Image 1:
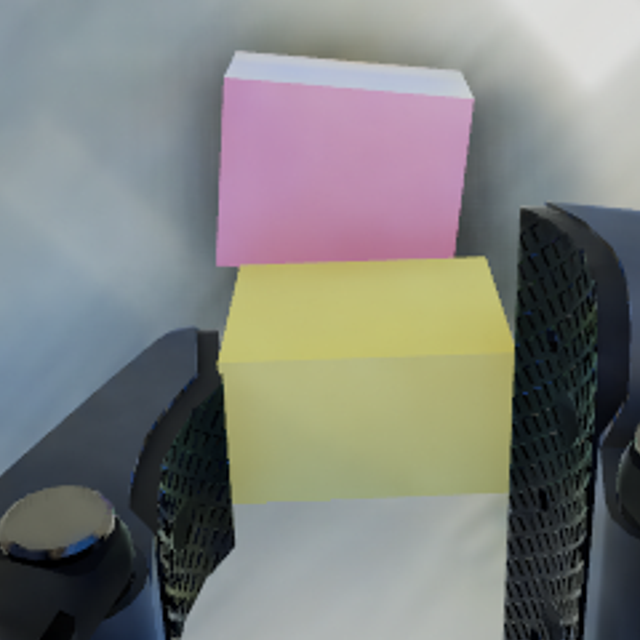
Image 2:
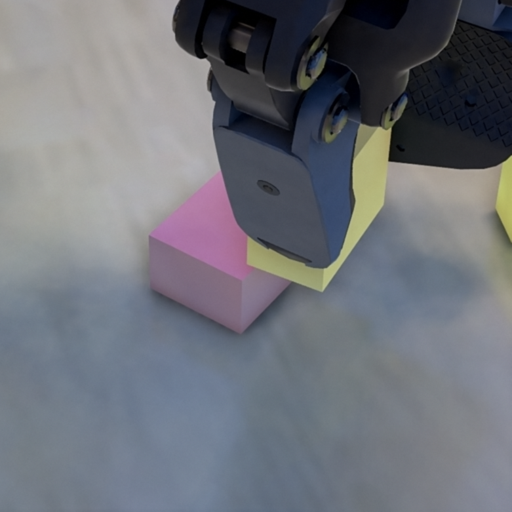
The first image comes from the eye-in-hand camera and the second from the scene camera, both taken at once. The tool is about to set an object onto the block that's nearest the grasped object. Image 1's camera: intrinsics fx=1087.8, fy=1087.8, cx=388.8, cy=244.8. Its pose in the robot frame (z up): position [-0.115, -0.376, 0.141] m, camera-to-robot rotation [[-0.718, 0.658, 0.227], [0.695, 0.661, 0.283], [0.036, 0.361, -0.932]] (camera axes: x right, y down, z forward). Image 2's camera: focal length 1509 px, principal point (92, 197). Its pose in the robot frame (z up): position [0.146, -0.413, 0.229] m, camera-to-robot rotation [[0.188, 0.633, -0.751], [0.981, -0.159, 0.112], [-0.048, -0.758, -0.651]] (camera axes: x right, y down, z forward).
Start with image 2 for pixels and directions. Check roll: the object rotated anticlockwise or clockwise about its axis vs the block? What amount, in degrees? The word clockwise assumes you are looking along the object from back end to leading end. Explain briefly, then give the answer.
Across its leading end, its midline runs from (279, 220) to (353, 247)
Matched to the block, that would run from (282, 218) to (351, 249)
So it's rolled about 7° anticlockwise
Final answer: anticlockwise, 7 degrees
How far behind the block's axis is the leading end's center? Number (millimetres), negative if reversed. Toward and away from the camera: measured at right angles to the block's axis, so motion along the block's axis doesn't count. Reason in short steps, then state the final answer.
Image 2: leading end at (316, 233), block at (234, 219)
Image 1: leading end at (365, 322), block at (341, 184)
Let g be the gap along the axis, d the offset away from image 2's camera, and s the offset to the right in image 2
s ≈ 17.1 mm
In image 2 it looks -2.8 mm out along the axis: 0.75 g + 0.66 d - 0.02 s = -2.8
In image 1 it looks 3.2 mm across the axis (right is positive): 0.88 d + 0.47 s = 3.2
Solving: g = 1.6 mm, d = -5.5 mm
Final answer: -5.5
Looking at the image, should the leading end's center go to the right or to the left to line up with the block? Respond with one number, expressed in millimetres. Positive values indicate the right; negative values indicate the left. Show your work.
Leading end at (316, 233), block at (234, 219)
Gap along the axis ≈ 1.7 mm
Pushed straight on, it lands at (316, 239)
Its miss has a component of 82.0 px to the right
Scale that way ≈ 4.79 px/mm
Offset = 82.0 / 4.79 = 17.1 mm
Final answer: -17.1
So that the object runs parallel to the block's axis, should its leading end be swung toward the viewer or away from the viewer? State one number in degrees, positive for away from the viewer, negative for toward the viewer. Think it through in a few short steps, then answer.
Leading end at (316, 233)
10 mm back along its center line: (318, 197)
If it were straight, that would be at (318, 197)
The difference has a component of 0.1 px toward the viewer
At about 3.2 px/mm, that's 0.1 / 3.2 = 0.0 mm
Its back end leans asin(0.0 / 10) = 0° that way
Final answer: 0
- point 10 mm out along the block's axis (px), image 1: (341, 211)
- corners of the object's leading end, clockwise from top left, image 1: (240, 265), (485, 256), (484, 377), (250, 386)
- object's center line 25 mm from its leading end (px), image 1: (368, 425)
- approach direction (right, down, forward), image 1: [-0.04, -0.36, 0.93]
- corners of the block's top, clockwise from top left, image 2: (147, 235), (228, 162), (320, 203), (242, 281)
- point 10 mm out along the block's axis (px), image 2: (235, 183)
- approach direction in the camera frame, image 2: [0.05, 0.76, 0.65]
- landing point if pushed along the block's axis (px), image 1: (365, 316)
